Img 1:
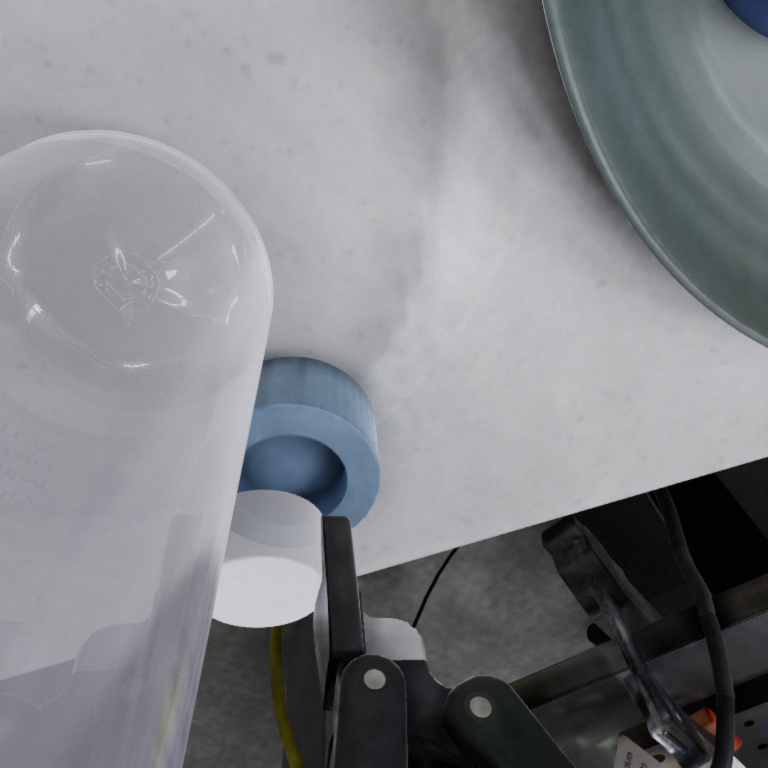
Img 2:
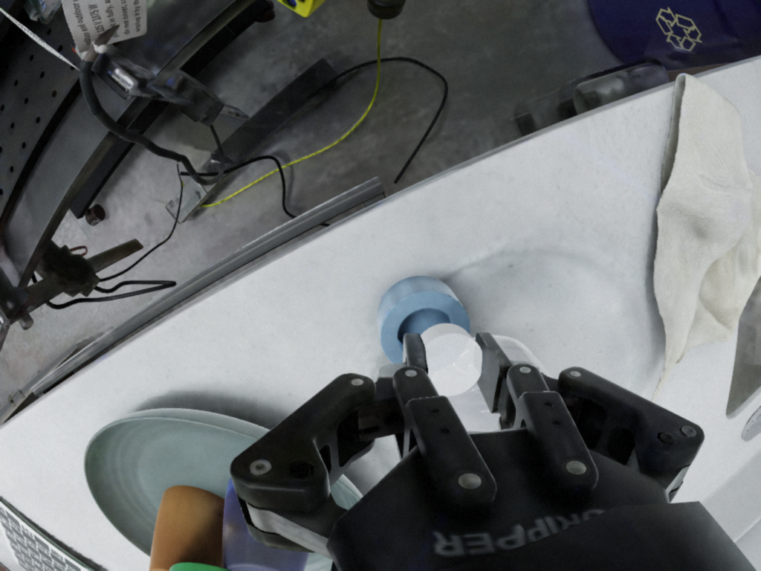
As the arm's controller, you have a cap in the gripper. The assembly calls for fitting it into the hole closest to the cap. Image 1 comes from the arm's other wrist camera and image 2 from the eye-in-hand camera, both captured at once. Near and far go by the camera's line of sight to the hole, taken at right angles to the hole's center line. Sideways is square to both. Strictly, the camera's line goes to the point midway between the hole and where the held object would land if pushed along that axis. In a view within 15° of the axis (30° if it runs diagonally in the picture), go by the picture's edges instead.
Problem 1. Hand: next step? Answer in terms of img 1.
Tilt the cap's back end 4° left and 12° to the near side, pivoting on its leading end. Shift the cap 5.3 mm right. Then push it straight in.
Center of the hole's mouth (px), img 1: (290, 482)
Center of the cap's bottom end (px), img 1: (263, 528)
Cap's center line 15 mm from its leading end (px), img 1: (261, 584)
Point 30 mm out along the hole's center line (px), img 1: (282, 564)
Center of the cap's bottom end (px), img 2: (444, 353)
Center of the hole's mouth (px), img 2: (426, 335)
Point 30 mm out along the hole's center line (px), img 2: (438, 365)
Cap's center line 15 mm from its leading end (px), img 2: (450, 363)
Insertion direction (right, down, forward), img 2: [-0.07, -0.33, 0.94]
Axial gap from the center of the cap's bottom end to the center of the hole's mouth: 18.9 mm
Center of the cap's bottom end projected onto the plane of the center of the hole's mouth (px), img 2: (436, 335)
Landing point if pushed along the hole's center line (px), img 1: (269, 479)
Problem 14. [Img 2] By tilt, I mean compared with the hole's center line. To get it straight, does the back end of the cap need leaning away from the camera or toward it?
Away from the camera
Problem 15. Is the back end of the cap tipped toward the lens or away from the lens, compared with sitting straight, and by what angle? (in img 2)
Toward the lens, 12°
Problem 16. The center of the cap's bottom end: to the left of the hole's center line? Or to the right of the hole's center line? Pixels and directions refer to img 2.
Right
